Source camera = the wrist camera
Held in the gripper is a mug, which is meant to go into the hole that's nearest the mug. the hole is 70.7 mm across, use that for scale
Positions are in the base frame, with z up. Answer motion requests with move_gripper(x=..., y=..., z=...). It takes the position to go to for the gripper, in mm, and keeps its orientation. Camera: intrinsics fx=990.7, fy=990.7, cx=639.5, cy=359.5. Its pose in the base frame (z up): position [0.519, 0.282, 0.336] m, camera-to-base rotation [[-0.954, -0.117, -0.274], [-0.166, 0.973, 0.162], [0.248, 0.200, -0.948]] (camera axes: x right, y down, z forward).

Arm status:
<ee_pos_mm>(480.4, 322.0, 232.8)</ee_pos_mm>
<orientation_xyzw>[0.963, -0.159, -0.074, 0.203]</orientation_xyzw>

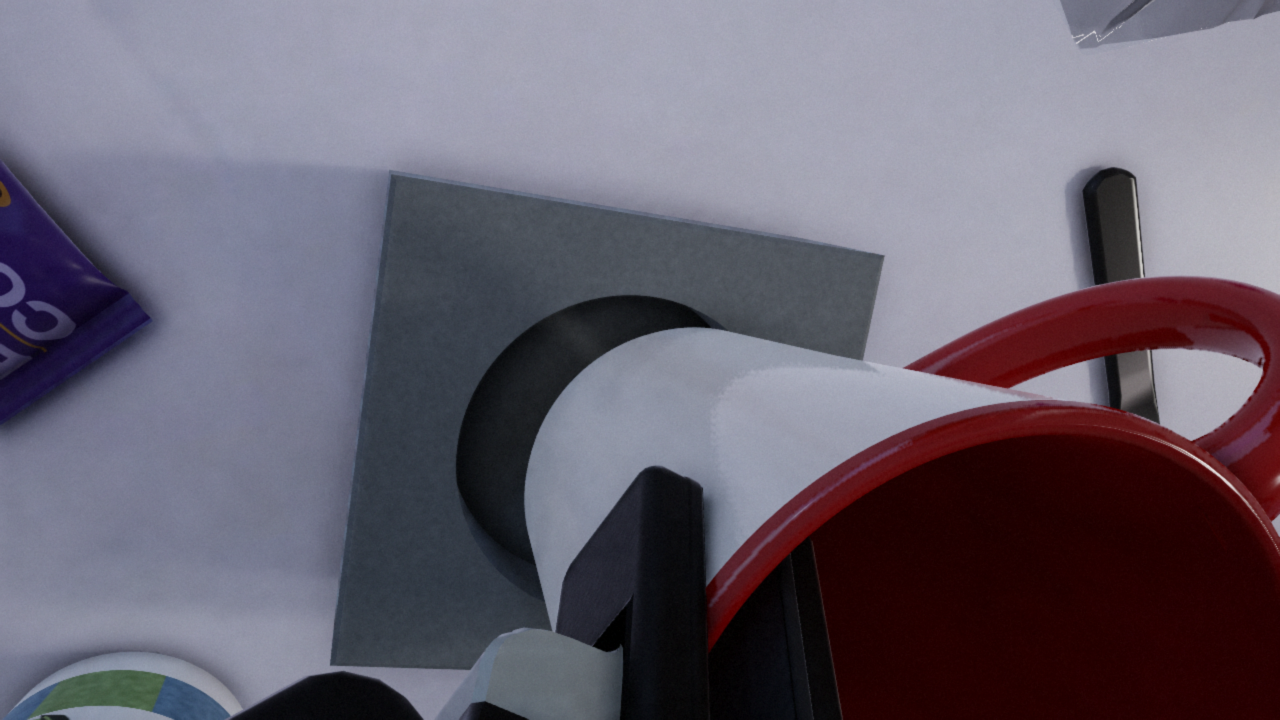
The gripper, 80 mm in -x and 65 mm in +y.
move_gripper(x=400.4, y=387.0, z=232.8)
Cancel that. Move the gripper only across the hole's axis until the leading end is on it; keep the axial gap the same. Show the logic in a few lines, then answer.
Now at (480.4, 322.0, 232.8)
Move by (10.8, -1.8, 0.0)
x: 480.4 + 10.8 = 491.2
y: 322.0 - 1.8 = 320.2
z: 232.8 + 0.0 = 232.8
So: move_gripper(x=491.2, y=320.2, z=232.8)
